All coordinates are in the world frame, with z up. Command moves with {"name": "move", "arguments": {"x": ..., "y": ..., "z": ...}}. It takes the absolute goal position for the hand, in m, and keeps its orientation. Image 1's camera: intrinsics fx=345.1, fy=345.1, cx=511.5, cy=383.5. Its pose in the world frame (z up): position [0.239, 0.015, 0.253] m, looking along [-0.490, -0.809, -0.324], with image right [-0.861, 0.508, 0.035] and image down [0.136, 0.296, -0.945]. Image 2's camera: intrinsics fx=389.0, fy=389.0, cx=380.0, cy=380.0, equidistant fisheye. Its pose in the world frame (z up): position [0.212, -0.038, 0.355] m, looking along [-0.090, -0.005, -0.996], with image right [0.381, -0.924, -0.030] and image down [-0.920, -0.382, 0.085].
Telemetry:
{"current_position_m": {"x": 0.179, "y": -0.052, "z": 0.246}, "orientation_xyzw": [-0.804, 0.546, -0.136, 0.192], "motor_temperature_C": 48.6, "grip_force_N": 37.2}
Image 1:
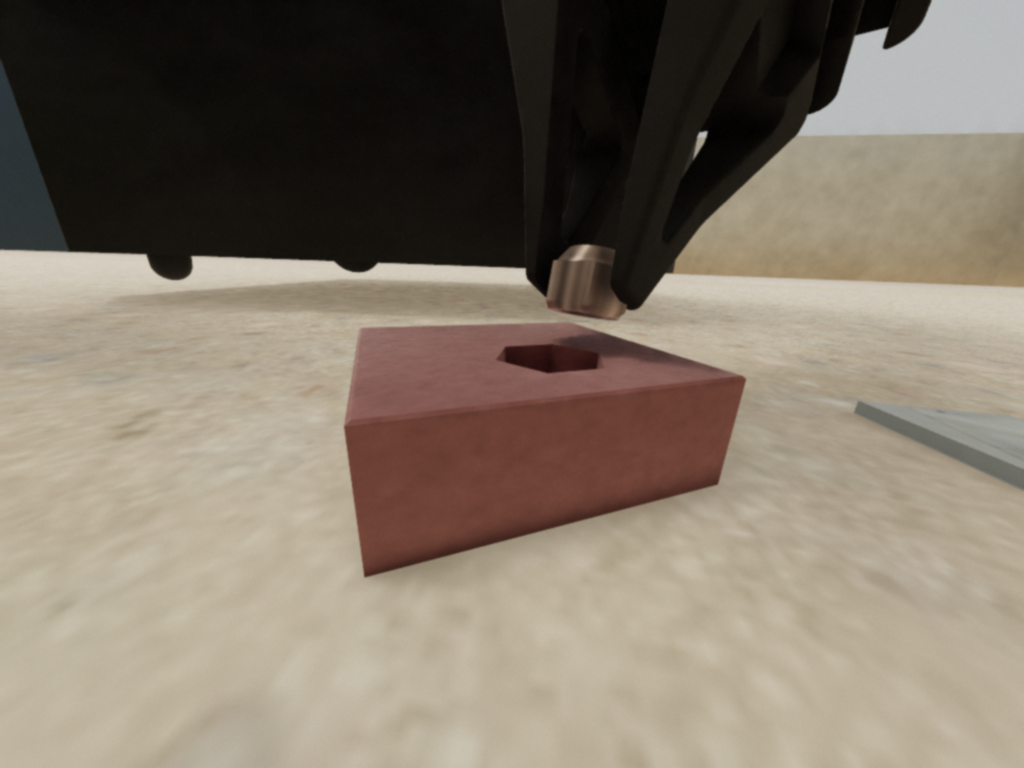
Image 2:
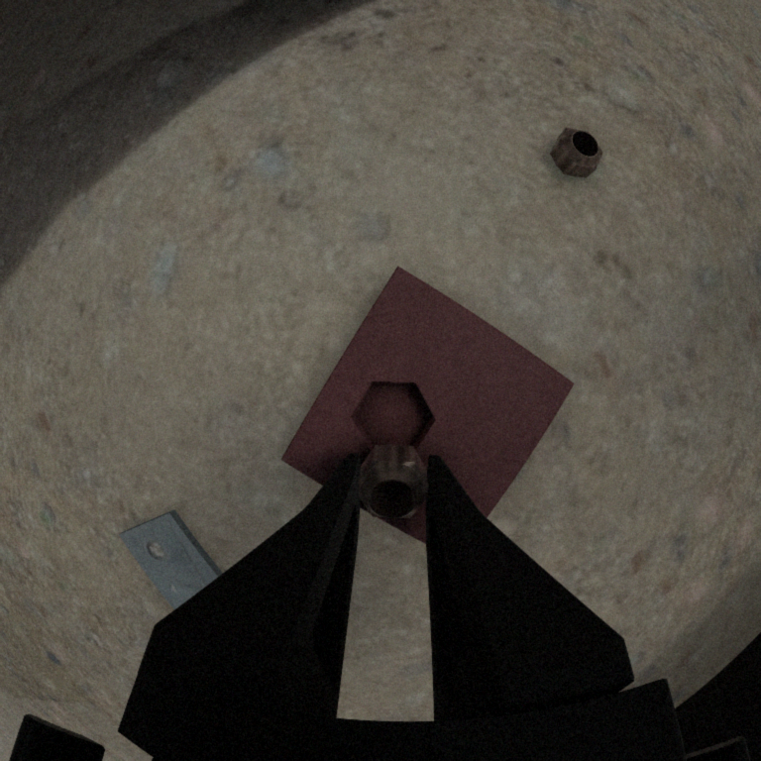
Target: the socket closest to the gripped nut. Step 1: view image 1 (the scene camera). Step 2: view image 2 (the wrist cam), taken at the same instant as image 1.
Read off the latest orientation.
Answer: [-0.804, 0.546, -0.136, 0.192]
